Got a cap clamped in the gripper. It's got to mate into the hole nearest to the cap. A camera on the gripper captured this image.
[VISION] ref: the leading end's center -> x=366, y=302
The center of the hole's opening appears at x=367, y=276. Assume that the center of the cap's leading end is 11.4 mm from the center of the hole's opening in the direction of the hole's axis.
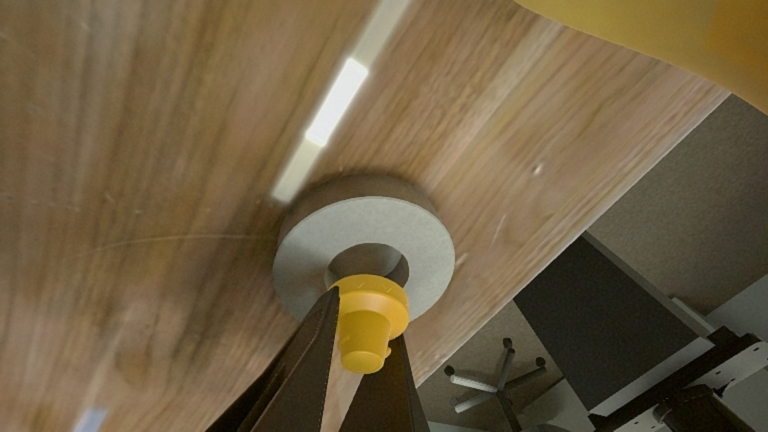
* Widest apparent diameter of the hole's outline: 85 px
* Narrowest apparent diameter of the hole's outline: 63 px
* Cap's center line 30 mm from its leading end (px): x=362, y=362
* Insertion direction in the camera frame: [-0.16, -0.53, 0.83]
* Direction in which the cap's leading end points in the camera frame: [0.02, -0.60, 0.80]
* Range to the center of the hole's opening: 16.5 cm
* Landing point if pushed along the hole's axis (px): x=364, y=286
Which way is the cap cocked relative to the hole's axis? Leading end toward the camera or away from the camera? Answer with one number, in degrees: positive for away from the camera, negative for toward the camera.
-4
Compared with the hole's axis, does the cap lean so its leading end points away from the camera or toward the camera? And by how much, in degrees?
Toward, 4°
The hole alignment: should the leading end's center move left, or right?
Right
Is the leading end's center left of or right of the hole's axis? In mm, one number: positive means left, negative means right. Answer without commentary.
2.5
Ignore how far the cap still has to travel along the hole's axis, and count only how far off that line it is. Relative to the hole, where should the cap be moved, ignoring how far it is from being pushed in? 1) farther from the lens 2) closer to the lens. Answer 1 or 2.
2
